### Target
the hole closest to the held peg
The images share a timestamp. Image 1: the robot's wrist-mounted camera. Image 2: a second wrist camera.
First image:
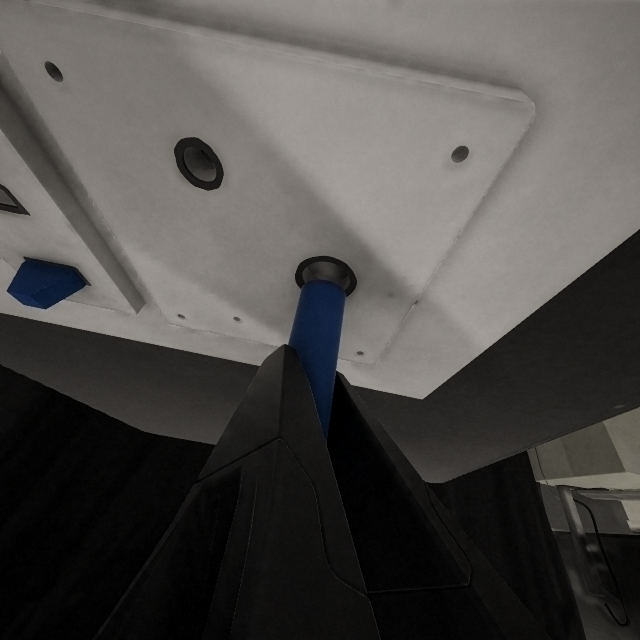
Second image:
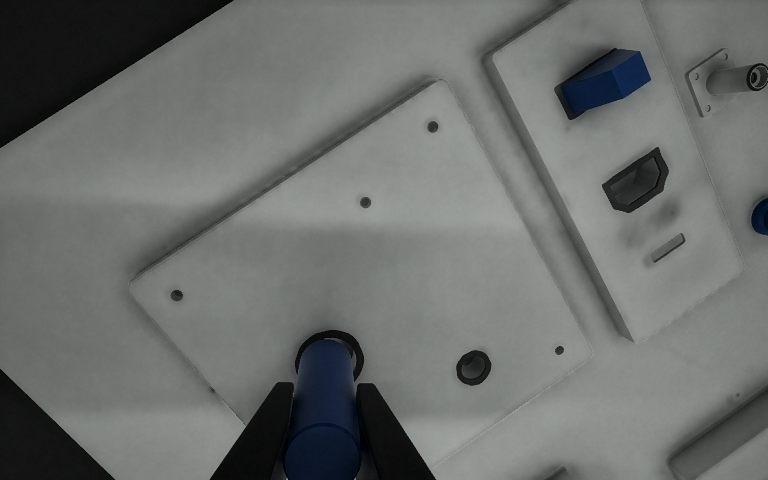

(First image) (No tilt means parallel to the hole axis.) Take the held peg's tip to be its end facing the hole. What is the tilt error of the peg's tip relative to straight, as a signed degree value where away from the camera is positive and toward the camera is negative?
-6°
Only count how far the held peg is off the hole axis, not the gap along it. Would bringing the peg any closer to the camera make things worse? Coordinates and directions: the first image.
No
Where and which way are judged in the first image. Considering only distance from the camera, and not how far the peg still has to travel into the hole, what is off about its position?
It is too far from the camera
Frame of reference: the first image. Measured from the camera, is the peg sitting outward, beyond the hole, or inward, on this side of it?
Outward
